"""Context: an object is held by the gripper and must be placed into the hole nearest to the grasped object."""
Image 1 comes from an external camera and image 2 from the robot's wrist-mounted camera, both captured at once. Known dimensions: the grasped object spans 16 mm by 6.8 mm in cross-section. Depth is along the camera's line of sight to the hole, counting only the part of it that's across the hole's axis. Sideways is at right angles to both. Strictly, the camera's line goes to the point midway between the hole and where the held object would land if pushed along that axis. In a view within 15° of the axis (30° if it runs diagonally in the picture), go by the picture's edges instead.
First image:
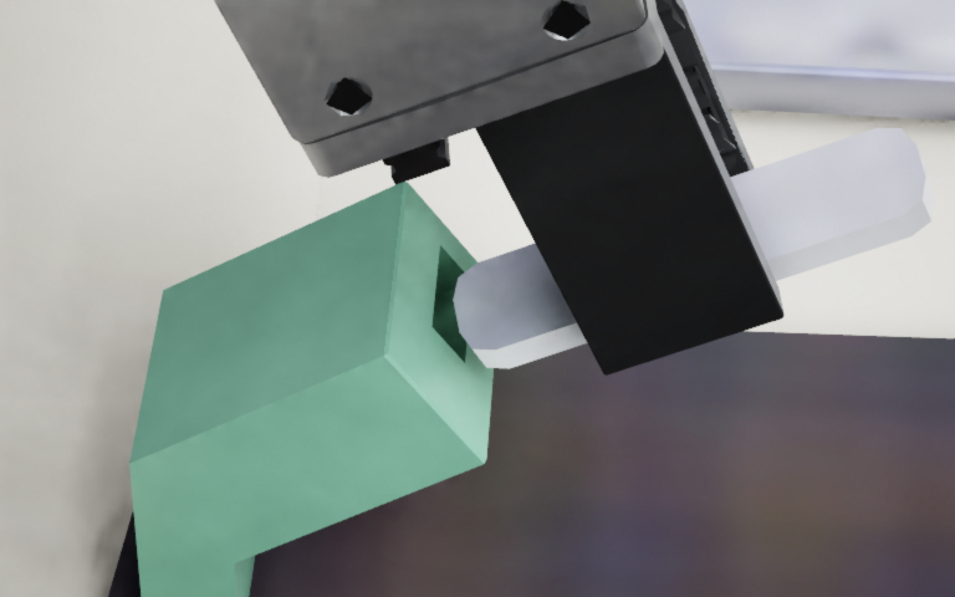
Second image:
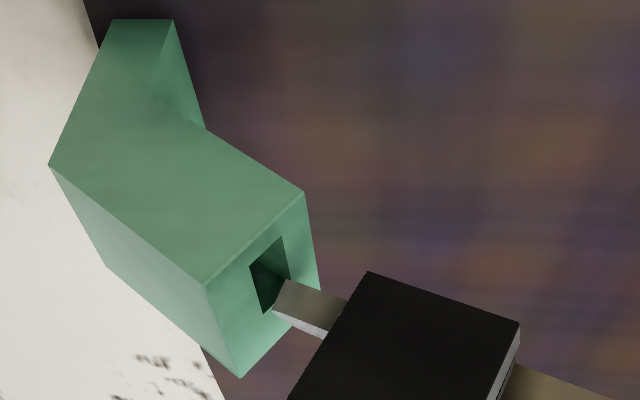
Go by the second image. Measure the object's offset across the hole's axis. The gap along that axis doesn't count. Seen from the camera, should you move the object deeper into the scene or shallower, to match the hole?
Shallower

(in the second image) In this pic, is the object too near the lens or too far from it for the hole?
Too far

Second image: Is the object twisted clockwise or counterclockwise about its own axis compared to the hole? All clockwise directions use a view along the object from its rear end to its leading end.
Counterclockwise

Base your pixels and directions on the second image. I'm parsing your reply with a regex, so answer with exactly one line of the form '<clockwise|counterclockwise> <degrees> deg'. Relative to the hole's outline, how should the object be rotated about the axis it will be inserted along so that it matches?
clockwise 18.5 deg

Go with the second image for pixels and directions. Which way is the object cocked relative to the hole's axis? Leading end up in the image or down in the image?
Down

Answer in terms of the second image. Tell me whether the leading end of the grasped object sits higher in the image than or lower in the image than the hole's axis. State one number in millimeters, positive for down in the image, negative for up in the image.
3

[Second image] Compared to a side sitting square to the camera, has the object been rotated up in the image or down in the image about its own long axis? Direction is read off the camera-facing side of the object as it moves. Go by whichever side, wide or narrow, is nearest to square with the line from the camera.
Up
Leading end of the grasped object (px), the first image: (463, 325)
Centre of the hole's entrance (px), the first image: (452, 303)
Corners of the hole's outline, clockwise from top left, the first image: (440, 244), (472, 281), (465, 363), (432, 326)
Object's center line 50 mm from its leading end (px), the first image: (768, 223)
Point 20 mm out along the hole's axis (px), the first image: (559, 257)
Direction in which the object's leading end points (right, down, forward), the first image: [-0.93, 0.31, 0.21]
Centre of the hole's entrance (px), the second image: (271, 276)
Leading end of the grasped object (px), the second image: (284, 301)
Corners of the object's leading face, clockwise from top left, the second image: (279, 276), (302, 296), (289, 324), (265, 307)
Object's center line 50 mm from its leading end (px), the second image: (517, 392)
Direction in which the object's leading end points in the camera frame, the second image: [-0.85, -0.26, 0.46]
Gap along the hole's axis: 3 mm
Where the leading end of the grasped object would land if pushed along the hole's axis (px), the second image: (275, 294)
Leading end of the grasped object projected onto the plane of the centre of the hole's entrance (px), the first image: (448, 331)
